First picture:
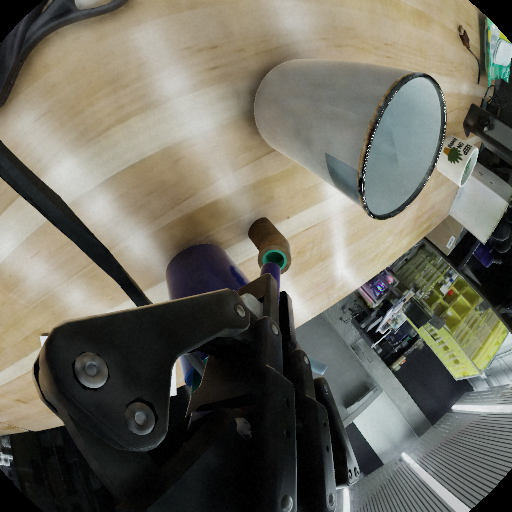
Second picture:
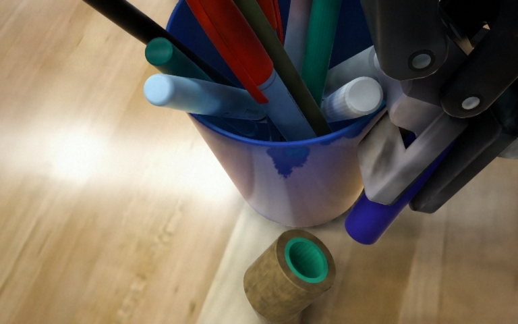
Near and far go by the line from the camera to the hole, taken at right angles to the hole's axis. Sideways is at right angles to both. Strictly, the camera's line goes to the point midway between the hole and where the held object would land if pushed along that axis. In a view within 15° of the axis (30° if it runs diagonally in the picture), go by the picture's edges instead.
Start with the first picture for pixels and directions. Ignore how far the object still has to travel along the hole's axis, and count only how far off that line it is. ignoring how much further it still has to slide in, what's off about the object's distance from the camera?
it's too close
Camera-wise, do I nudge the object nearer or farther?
farther
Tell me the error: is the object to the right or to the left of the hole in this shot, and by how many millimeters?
To the left, 2.1 millimeters
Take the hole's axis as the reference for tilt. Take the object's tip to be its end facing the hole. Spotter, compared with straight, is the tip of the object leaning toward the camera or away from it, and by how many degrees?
Toward the camera, 9°
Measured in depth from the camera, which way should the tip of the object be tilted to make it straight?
Away from the camera
